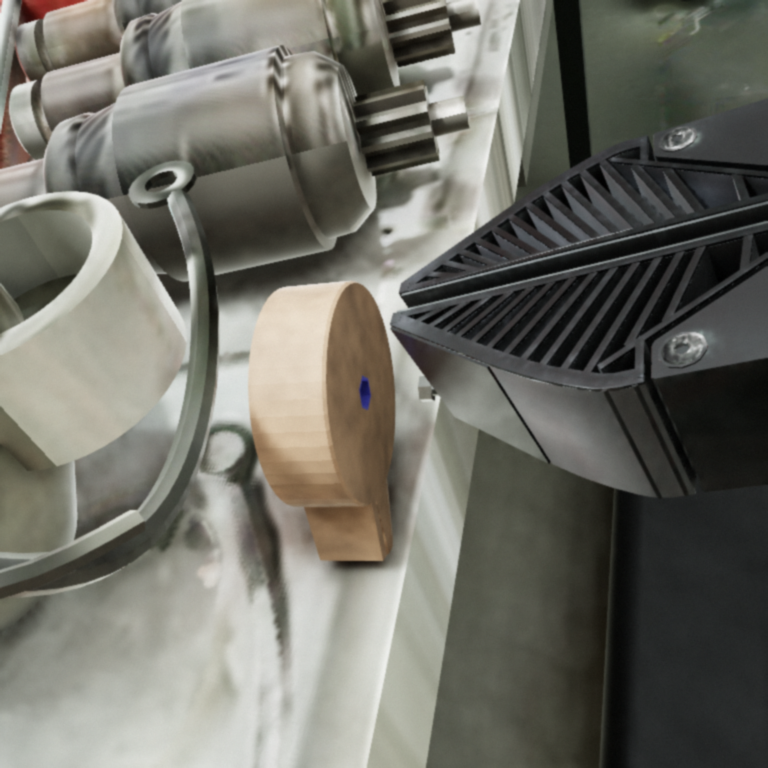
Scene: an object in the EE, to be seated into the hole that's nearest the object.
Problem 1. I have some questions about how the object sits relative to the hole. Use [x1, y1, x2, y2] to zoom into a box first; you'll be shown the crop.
[340, 330, 440, 430]
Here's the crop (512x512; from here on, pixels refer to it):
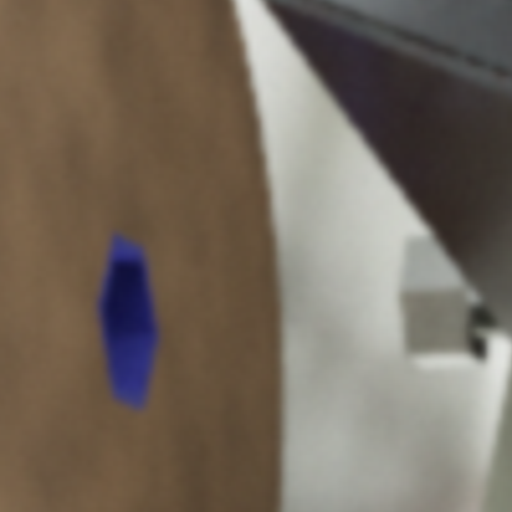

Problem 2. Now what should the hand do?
It's lined up and straight, so slide it straight in.
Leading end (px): (414, 302)
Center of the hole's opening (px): (128, 322)
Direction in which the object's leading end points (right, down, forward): [-0.96, 0.04, 0.27]
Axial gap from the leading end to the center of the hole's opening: 1.1 cm
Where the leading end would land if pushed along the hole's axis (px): (129, 317)
